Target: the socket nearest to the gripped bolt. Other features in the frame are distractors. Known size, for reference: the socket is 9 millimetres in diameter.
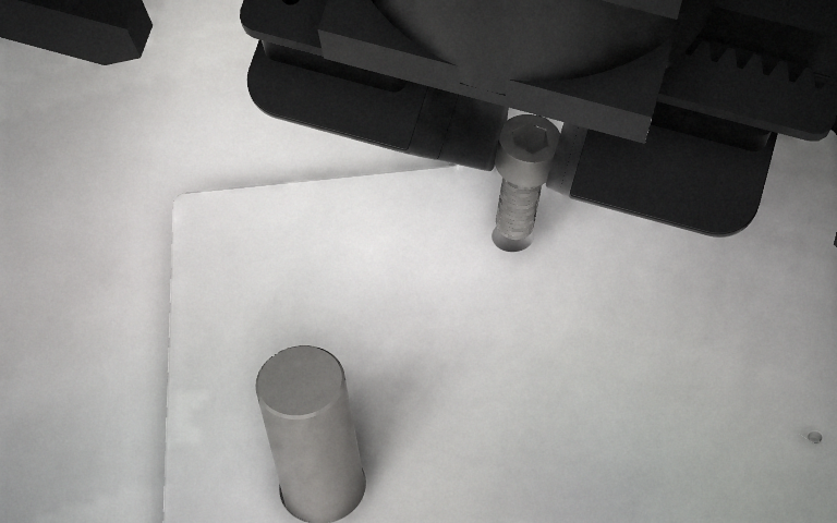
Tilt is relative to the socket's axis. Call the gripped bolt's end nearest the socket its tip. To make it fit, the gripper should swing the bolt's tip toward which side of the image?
Right
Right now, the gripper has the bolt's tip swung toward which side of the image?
Left
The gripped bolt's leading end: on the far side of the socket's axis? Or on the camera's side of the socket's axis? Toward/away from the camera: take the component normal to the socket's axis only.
camera's side
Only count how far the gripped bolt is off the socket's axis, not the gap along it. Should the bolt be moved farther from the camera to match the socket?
Yes
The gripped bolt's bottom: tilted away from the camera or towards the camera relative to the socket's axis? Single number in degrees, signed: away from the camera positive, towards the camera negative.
3
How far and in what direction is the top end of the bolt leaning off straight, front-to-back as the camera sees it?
3° toward the camera
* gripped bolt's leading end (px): (514, 224)
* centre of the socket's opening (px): (513, 235)
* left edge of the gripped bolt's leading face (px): (494, 223)
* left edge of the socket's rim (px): (492, 236)
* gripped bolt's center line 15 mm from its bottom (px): (522, 179)
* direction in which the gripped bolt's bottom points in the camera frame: [-0.07, 0.59, 0.80]
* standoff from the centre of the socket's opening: 8.1 mm
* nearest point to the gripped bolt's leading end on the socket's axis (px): (511, 210)
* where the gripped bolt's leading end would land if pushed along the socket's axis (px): (515, 248)
